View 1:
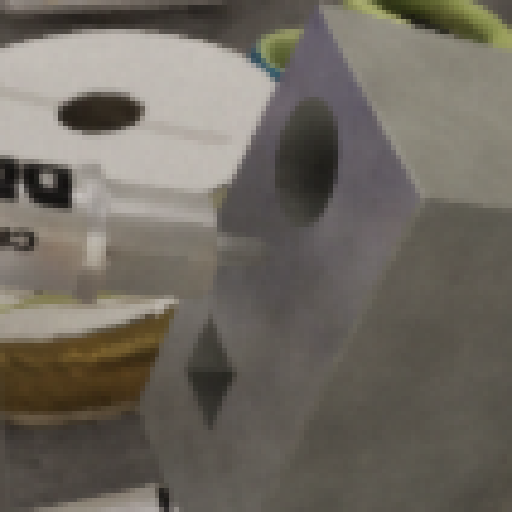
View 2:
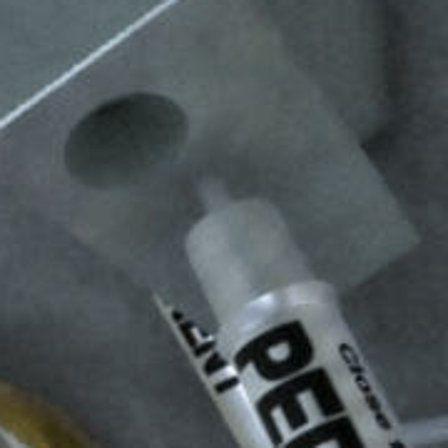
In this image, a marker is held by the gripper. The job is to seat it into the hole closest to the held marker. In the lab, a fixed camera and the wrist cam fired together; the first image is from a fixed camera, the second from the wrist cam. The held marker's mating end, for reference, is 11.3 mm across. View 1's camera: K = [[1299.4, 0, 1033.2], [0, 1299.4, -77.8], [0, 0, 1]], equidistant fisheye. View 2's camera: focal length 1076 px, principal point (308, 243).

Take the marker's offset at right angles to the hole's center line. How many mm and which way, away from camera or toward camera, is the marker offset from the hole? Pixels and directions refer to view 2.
9.1 mm away from the camera.

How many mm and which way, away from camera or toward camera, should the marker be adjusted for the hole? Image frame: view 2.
9.1 mm toward the camera.

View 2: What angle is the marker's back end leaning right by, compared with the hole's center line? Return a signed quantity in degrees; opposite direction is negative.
-1

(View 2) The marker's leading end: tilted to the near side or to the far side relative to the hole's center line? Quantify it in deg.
4 deg to the near side

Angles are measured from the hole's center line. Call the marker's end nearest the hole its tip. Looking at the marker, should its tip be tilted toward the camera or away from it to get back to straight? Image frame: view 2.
away

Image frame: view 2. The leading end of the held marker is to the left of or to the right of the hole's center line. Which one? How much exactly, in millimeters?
6.0 mm right

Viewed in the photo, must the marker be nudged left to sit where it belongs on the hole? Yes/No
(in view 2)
Yes
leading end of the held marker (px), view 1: (268, 253)
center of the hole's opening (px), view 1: (306, 162)
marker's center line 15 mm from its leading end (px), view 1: (142, 239)
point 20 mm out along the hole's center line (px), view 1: (141, 131)
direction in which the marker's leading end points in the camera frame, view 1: [0.54, 0.23, 0.81]
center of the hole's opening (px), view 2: (127, 143)
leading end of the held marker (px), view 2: (205, 177)
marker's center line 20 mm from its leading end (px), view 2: (273, 314)
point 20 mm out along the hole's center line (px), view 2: (194, 277)
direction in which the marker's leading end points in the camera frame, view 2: [-0.41, -0.76, 0.49]
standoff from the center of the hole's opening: 1.9 mm
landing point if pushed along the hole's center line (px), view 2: (199, 166)
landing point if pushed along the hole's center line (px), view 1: (283, 255)
